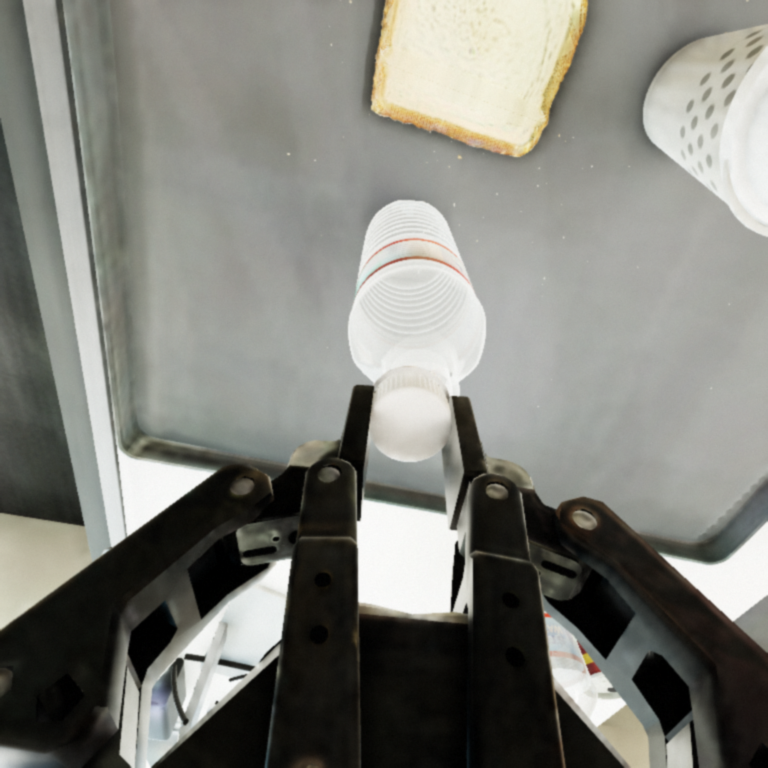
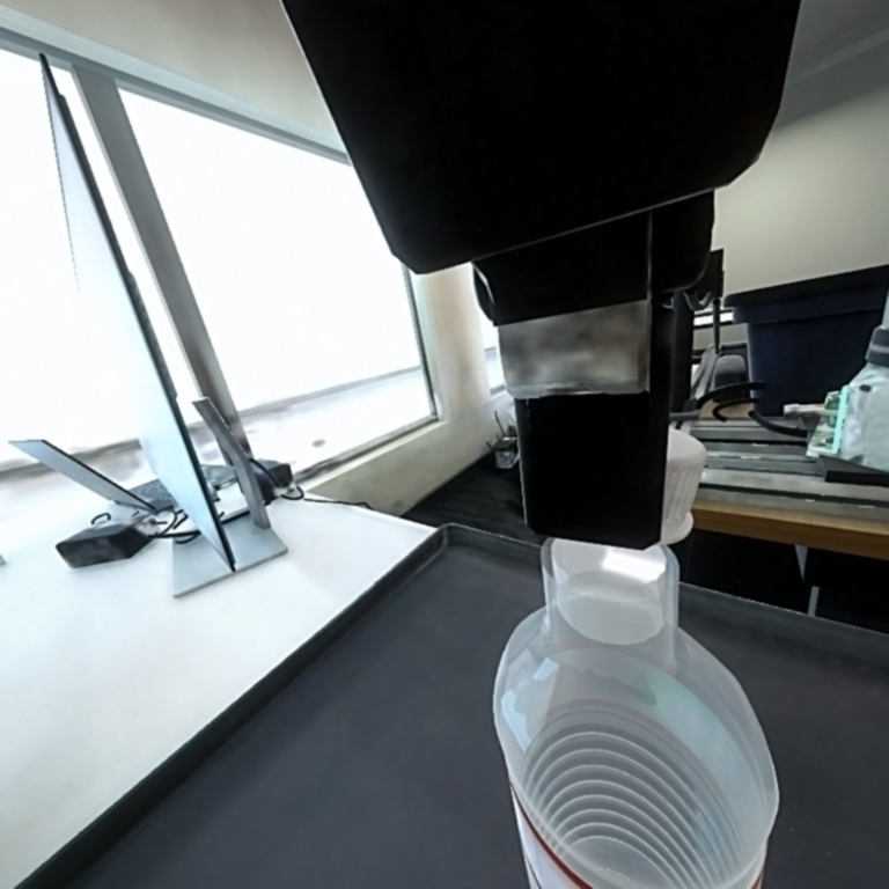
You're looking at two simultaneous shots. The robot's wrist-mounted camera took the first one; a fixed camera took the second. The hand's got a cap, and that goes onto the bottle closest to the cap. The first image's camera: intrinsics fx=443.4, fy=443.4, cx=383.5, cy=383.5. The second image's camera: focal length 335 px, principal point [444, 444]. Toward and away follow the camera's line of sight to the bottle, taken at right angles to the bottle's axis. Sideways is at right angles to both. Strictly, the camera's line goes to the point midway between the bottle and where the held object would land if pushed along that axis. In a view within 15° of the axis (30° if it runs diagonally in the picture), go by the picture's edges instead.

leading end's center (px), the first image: [408, 404]
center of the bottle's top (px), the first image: [420, 395]
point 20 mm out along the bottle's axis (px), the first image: [423, 431]
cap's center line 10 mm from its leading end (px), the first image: [409, 417]
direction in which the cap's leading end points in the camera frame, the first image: [0.02, -0.38, 0.93]
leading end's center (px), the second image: [614, 506]
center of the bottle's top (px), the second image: [604, 550]
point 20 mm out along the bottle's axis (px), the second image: [600, 464]
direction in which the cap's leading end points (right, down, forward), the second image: [0.00, 0.93, 0.38]
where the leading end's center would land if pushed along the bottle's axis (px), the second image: [615, 539]
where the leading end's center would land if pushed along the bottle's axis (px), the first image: [408, 389]
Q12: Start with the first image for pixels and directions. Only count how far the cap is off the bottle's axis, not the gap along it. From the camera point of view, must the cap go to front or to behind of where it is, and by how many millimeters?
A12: To behind, 2.5 mm
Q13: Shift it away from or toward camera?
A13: Away
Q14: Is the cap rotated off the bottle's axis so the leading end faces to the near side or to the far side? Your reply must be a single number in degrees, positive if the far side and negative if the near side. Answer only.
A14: 11
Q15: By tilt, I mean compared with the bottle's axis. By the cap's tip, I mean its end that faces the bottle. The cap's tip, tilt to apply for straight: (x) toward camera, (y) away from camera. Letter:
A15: x
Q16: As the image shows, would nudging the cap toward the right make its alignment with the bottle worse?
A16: No
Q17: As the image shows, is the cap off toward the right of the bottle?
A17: No
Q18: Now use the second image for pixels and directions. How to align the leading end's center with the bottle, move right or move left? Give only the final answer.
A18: left
